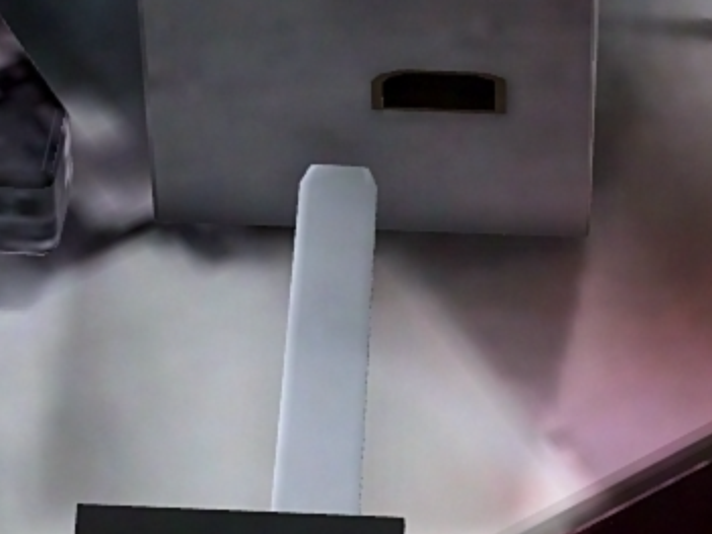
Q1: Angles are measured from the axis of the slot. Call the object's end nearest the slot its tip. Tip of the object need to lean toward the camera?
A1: No
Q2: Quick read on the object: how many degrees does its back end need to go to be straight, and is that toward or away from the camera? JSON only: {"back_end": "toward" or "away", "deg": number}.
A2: {"back_end": "toward", "deg": 16}
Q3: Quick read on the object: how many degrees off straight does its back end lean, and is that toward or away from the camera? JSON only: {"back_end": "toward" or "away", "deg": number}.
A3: {"back_end": "away", "deg": 16}
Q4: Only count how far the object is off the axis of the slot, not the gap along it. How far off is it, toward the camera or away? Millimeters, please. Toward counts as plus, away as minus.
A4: -3.1 mm
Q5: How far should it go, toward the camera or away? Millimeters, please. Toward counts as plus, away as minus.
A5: +3.1 mm
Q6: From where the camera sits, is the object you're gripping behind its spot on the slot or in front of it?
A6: Behind
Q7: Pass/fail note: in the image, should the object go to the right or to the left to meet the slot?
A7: To the right
